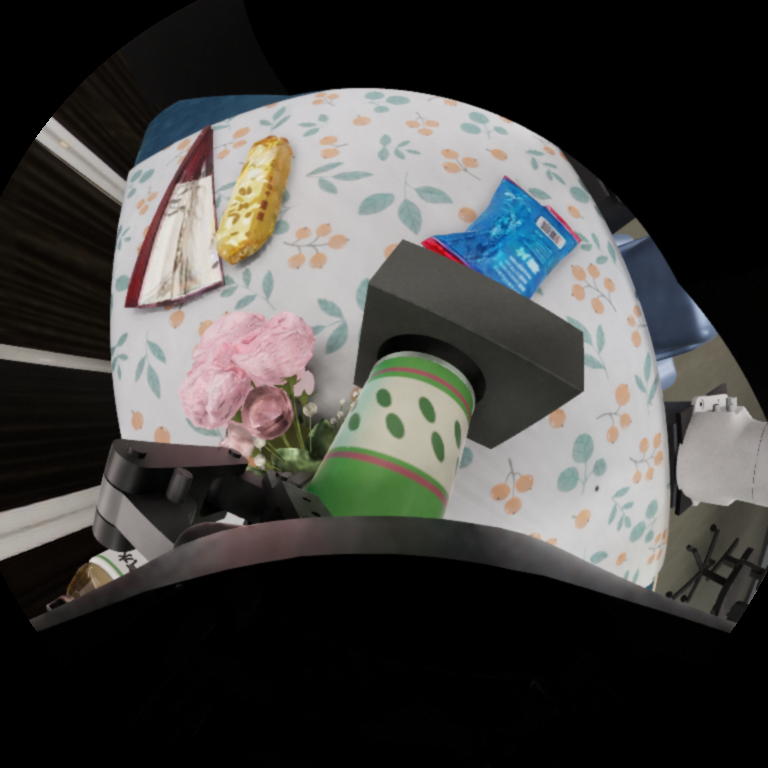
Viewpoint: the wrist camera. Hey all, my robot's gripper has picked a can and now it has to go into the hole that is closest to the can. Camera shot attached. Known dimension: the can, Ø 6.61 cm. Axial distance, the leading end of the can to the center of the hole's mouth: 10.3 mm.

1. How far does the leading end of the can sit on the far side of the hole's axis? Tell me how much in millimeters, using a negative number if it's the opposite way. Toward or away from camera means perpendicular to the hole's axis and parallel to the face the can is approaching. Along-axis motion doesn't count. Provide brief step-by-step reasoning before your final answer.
Leading end at (421, 393), hole at (429, 376)
Gap along the axis ≈ 10.3 mm
Pushed straight in, it lands at (426, 380)
Its miss has a component of 5.0 px away from the camera
Scale that way ≈ 0.88 px/mm
Offset = 5.0 / 0.88 = 5.7 mm
Answer: 5.7
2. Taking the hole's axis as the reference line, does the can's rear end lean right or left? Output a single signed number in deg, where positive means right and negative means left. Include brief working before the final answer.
Leading end at (421, 393)
50 mm back along its center line: (393, 464)
If it were straight, that would be at (388, 467)
The difference has a component of 3.1 px right
At about 1.9 px/mm, that's 3.1 / 1.9 = 1.6 mm
Its rear end leans asin(1.6 / 50) = 2° that way, so its leading end points left
Answer: 2
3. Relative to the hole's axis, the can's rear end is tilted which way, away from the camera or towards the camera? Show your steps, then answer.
If it were straight, the can would be seen about 60° from end-on
It's seen about 51° from end-on
Its rear end leans 60 - 51 = 9° towards the camera, so its leading end points away from the camera
Answer: Towards
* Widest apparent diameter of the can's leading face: 109 px
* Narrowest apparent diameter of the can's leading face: 70 px
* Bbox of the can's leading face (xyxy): [371, 351, 475, 426]
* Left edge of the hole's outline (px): (377, 354)
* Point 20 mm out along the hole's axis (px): (418, 403)
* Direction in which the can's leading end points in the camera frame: [0.36, -0.70, 0.61]
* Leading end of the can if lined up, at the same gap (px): (424, 389)
